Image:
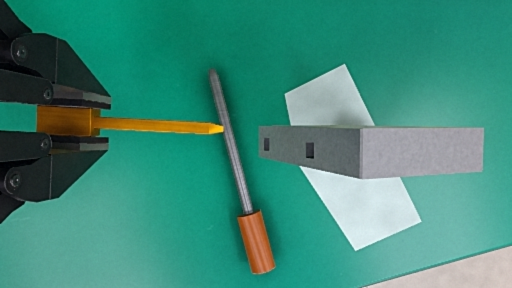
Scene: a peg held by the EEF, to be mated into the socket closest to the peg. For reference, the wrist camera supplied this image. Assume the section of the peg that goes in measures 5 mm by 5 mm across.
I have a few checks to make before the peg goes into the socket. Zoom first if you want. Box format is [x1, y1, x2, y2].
[120, 50, 290, 220]
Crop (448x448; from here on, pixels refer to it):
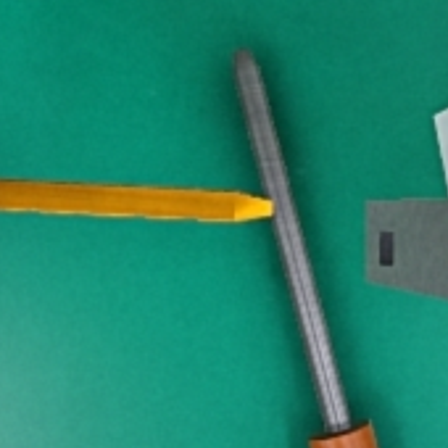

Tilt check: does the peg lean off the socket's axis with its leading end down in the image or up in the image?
down

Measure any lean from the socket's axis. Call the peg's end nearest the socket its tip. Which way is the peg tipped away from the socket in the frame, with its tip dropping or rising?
dropping

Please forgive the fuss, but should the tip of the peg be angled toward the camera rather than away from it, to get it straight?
No

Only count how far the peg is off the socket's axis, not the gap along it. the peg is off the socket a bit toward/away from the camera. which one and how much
away, 4.9 mm

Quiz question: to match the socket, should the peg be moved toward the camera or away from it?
Toward it

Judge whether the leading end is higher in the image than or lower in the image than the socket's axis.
higher

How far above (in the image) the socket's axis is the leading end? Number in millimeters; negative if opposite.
+7.0

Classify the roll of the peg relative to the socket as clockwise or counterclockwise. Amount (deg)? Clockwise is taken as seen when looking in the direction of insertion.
Hard to tell from this view: somewhere between 29.0° clockwise and 12.0° counterclockwise. I'd look again from closer, or from another side.

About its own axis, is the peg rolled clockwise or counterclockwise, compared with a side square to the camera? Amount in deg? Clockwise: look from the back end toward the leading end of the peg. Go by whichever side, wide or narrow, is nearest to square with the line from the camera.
Can't tell exactly from this view: somewhere between 37.0° clockwise and 4.0° counterclockwise. A closer look or another angle would help.
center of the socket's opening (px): (386, 248)
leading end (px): (273, 207)
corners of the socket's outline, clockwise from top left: (379, 230), (393, 232), (393, 267), (379, 264)
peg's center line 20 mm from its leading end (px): (150, 201)
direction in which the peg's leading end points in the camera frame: [1.00, 0.05, 0.06]
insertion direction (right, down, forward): [0.92, -0.02, 0.38]
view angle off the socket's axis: 66.1°

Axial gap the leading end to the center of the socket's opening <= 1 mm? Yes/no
no
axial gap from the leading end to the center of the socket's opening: 18.1 mm
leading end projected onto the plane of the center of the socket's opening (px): (374, 207)
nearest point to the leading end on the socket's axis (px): (283, 251)
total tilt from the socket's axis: 19.5°
